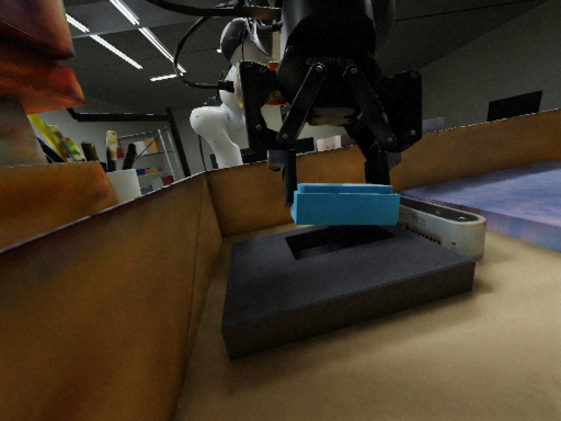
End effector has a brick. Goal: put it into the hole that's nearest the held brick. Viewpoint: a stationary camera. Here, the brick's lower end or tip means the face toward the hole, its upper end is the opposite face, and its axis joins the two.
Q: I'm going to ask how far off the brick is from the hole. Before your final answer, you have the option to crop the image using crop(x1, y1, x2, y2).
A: crop(250, 140, 490, 380)
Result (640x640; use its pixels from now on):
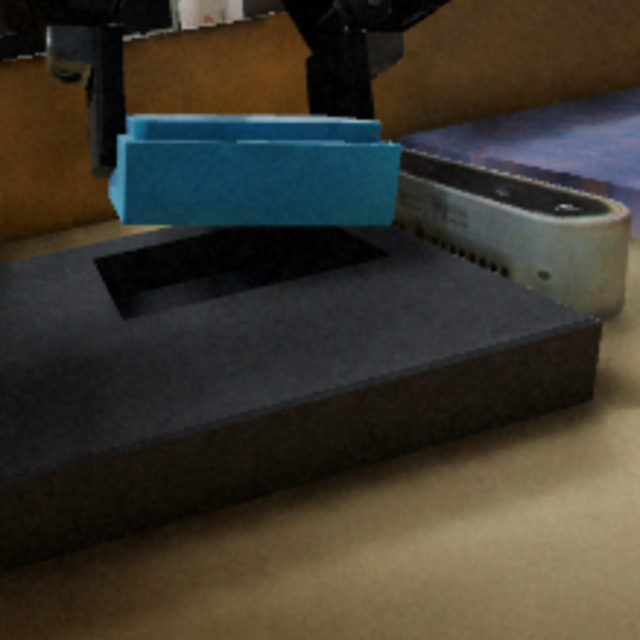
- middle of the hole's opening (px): [228, 257]
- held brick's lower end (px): [236, 210]
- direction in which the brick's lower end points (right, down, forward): [-0.01, 0.98, 0.19]
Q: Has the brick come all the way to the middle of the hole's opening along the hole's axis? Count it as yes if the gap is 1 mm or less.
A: no
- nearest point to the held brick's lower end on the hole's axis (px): [224, 211]
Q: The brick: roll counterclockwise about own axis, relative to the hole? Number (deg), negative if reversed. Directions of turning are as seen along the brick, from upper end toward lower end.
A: -7
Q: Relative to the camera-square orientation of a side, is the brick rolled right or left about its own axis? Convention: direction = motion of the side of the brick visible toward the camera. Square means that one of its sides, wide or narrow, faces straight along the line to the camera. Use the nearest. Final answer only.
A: right
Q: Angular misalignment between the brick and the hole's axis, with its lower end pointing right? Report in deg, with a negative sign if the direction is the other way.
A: -8
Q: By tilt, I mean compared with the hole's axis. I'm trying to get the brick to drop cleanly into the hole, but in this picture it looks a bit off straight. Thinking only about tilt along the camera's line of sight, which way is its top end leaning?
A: Away from the camera
